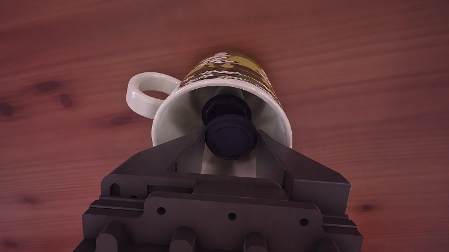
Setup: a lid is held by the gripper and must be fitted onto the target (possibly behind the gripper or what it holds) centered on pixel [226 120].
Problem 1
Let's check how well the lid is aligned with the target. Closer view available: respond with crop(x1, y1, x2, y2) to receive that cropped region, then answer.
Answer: crop(180, 80, 280, 180)
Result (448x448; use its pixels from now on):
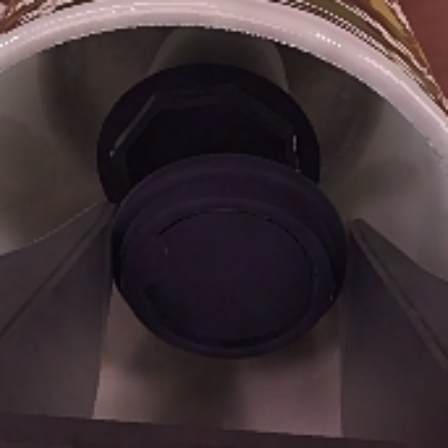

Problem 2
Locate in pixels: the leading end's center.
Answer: (228, 252)

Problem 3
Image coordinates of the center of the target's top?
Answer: (207, 180)

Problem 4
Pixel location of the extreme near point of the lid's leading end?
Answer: (239, 152)

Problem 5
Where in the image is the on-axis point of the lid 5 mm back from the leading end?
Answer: (227, 274)

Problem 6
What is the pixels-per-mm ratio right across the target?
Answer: 6.4

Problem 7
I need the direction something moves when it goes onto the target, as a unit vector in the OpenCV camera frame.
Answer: [0.07, -0.53, 0.85]

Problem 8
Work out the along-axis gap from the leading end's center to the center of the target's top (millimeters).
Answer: 10

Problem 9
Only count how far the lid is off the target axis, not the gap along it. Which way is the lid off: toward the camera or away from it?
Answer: Away from the camera, 6 mm.

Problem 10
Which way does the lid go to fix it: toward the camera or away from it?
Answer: Toward the camera, 6 mm.

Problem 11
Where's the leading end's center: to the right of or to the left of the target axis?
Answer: right

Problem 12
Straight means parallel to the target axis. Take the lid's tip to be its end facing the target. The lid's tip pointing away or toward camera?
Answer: toward

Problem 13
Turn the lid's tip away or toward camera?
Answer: away
